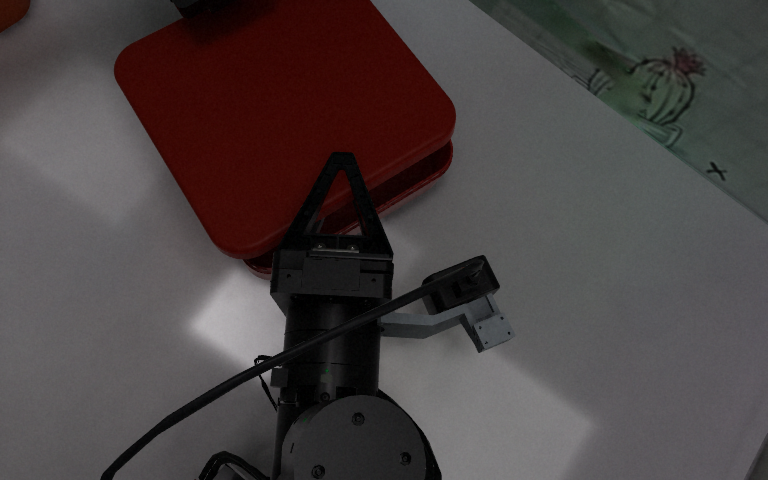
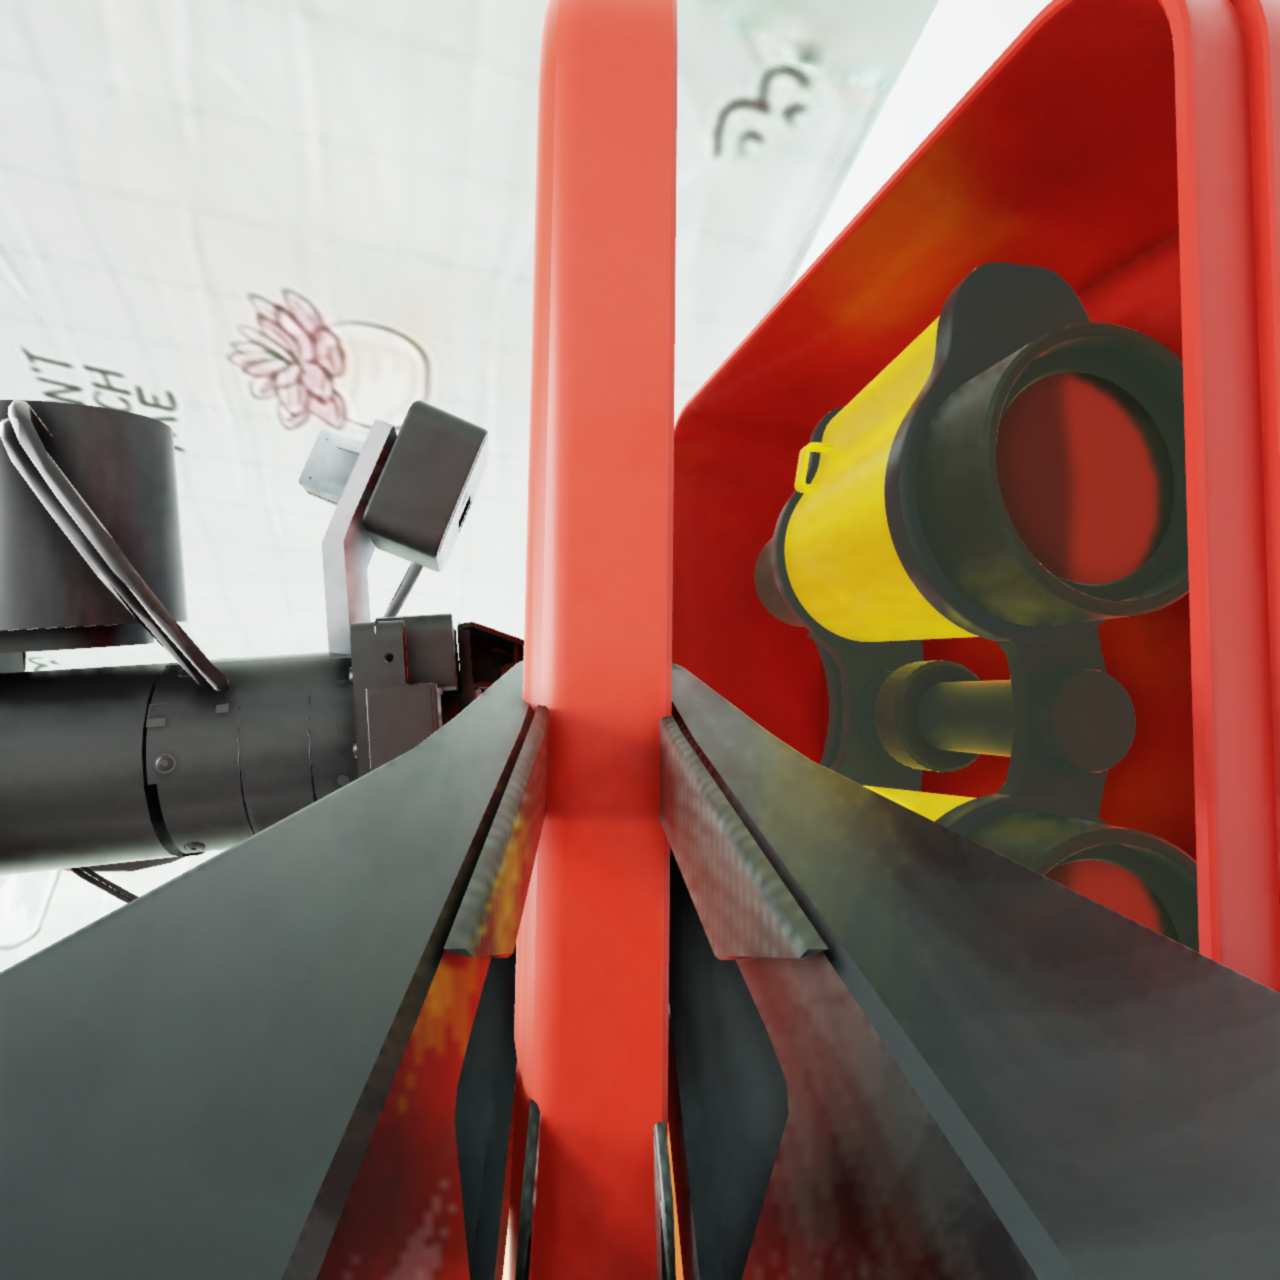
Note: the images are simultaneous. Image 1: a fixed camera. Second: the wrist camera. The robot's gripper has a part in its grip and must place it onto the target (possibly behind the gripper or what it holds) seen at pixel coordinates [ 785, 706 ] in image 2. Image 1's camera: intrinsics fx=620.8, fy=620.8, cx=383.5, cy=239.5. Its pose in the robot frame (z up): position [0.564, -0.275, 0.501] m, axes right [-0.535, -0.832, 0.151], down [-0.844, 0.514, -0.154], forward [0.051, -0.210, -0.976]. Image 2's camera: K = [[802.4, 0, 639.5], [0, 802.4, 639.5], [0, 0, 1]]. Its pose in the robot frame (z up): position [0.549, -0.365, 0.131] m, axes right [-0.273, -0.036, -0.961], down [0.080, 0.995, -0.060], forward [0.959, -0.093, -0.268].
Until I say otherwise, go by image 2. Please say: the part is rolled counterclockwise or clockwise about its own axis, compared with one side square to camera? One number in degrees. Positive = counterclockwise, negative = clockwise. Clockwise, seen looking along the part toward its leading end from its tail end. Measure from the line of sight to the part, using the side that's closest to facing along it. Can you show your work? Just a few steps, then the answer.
Across its leading end, its midline runs from (636, 1231) to (647, 310)
Square to the camera, that would run from (637, 1247) to (647, 321)
So it's rolled about 3° clockwise
Answer: -3
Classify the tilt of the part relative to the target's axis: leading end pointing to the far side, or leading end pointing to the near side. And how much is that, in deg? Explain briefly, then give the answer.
If it were straight, the part would be seen about 74° from end-on
It's seen about 88° from end-on
Its tail end leans 88 - 74 = 14° to the far side, so its leading end points to the near side
Answer: 14° to the near side
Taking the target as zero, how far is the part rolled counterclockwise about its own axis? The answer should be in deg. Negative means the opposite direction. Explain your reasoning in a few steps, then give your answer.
Across its leading end, its midline runs from (636, 1231) to (647, 310)
Matched to the target, that would run from (636, 1233) to (647, 311)
So it's rolled about 0°
Answer: 0
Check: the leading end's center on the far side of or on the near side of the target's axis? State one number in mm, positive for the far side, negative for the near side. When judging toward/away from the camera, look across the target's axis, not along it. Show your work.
Image 2: leading end at (642, 748), target at (785, 706)
Image 1: leading end at (284, 98), target at (301, 115)
Let g be the gap along the axis, d the offset away from image 2's camera, and s the offset downward in image 2
s ≈ 9.4 mm
In image 2 it looks 27.8 mm out along the axis: 0.9 g + 0.44 d - 0.01 s = 27.8
In image 1 it looks 10.3 mm out along the axis: 0.34 g + 0.76 d - 0.55 s = 10.3
Solving: g = 26.9 mm, d = 8.3 mm
Answer: 8.3
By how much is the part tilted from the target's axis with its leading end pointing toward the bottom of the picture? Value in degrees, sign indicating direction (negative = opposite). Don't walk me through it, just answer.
-1
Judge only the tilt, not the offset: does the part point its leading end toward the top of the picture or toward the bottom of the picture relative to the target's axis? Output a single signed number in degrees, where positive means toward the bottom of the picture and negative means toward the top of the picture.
-1
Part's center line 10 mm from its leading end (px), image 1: (282, 90)
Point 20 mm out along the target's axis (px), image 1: (301, 105)
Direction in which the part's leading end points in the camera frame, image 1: [0.01, 0.35, 0.94]
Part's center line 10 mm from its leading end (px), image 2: (592, 748)
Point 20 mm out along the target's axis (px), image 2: (691, 702)
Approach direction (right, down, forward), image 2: [0.96, 0.06, 0.27]
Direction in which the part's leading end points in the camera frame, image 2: [1.00, 0.01, 0.02]
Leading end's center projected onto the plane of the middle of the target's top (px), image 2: (767, 751)
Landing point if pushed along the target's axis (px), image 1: (284, 112)
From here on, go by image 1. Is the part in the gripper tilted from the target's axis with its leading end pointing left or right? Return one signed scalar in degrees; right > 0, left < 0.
9
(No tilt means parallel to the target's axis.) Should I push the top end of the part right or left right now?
Right
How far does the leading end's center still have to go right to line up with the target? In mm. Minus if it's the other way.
12.2
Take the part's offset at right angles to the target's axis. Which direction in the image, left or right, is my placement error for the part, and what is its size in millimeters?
Left, 12.2 mm
